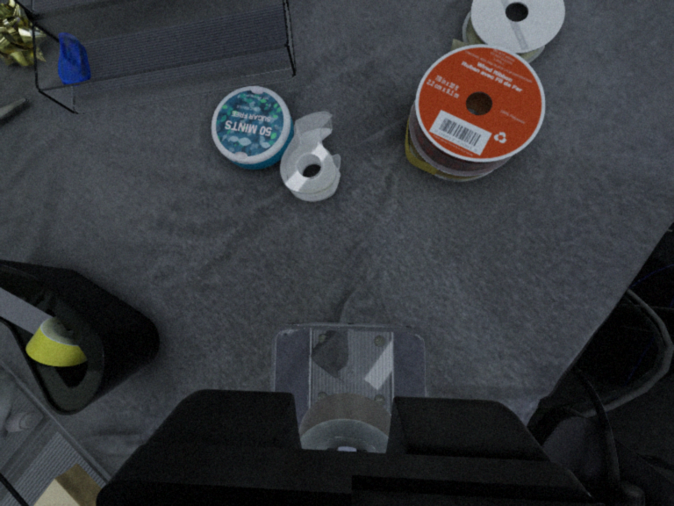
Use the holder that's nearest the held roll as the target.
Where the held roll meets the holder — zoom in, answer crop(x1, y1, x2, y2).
crop(260, 236, 530, 506)
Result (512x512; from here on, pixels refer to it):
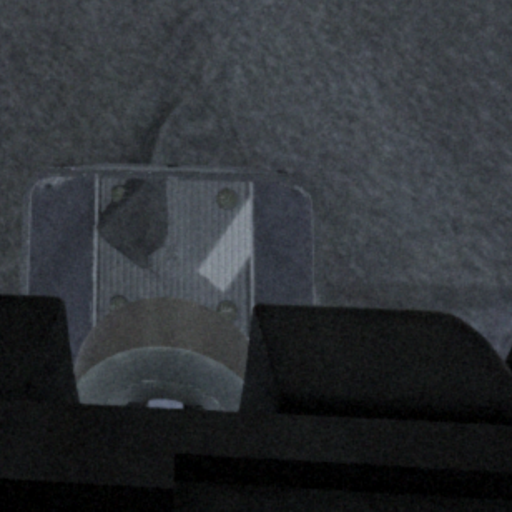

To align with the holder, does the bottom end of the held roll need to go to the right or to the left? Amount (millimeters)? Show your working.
Leading end at (168,382), holder at (167,329)
Gap along the axis ≈ 20.8 mm
Pushed straight in, it lands at (170,343)
Its miss has a component of 4.2 px to the right
Scale that way ≈ 3.08 px/mm
Offset = 4.2 / 3.08 = 1.4 mm
Answer: Left, 1.4 mm

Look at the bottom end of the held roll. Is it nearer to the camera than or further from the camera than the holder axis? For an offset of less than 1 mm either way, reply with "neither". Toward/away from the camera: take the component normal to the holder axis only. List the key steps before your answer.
Leading end at (168,382), holder at (167,329)
Gap along the axis ≈ 20.8 mm
Pushed straight in, it lands at (170,343)
Its miss has a component of 13.6 px further from the camera
Scale that way ≈ 3.24 px/mm
Offset = 13.6 / 3.24 = 4.2 mm
Answer: Further

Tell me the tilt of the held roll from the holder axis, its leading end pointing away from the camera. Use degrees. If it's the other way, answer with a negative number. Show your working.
If it were straight, the held roll would be seen about 30° from end-on
It's seen about 44° from end-on
Its rear end leans 44 - 30 = 14° further from the camera, so its leading end points nearer to the camera
Answer: -14
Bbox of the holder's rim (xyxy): [19, 175, 320, 500]
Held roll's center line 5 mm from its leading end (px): (167,398)
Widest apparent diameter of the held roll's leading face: 190 px
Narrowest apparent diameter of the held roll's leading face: 166 px
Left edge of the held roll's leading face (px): (75,371)
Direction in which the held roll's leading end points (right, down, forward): [0.08, -0.14, 0.99]
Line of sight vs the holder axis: 26 degrees
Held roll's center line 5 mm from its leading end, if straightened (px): (167,393)
